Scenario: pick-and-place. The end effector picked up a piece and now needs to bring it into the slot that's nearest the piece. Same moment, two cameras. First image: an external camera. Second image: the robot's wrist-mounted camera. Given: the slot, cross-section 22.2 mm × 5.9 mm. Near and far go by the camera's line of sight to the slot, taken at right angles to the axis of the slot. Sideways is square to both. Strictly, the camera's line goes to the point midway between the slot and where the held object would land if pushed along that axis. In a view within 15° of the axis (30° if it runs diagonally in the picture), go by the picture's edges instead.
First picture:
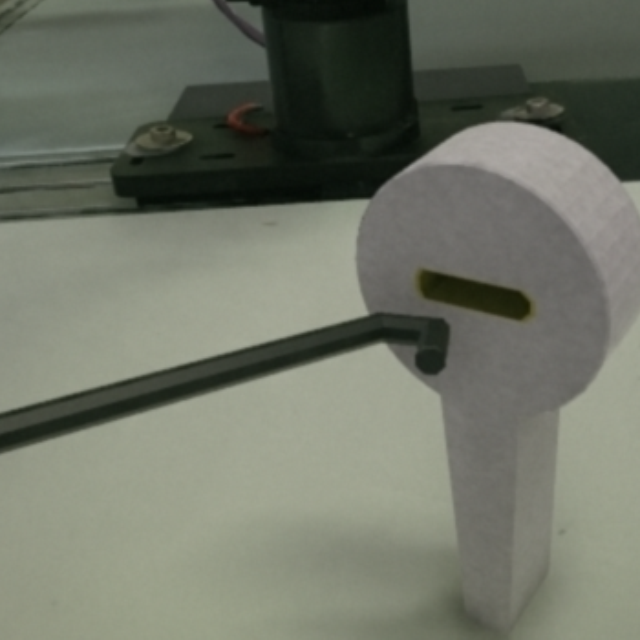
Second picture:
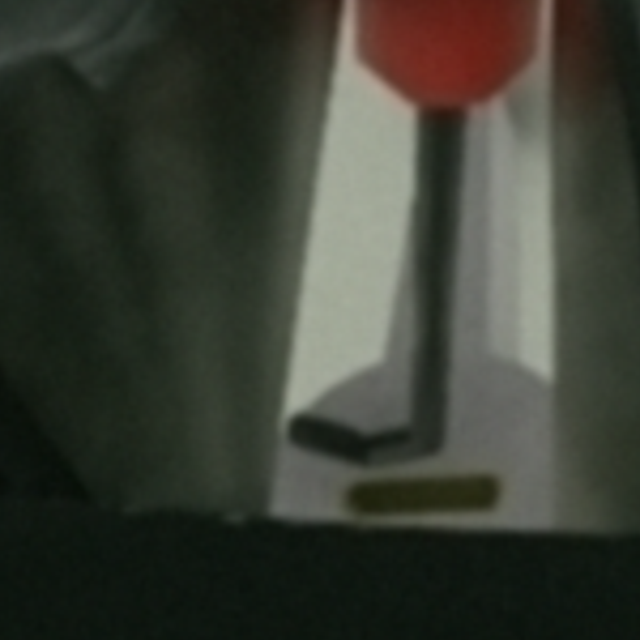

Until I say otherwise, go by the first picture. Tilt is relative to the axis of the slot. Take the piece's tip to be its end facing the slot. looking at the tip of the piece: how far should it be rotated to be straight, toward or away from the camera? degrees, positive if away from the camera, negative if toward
+2°

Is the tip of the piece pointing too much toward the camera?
Yes

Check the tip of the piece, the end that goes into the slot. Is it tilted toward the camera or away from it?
Toward the camera

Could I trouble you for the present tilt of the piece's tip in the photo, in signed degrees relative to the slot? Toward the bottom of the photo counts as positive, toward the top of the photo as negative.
+20°

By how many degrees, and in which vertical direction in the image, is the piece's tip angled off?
20° down

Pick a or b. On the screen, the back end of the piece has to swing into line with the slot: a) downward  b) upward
a

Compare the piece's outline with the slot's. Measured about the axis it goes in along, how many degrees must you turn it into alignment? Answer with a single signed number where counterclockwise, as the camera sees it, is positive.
-5 degrees

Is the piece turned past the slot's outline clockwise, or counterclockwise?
counterclockwise

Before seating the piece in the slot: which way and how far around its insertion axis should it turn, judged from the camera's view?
clockwise 5°

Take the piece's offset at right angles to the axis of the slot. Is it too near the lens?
Yes

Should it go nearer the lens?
No
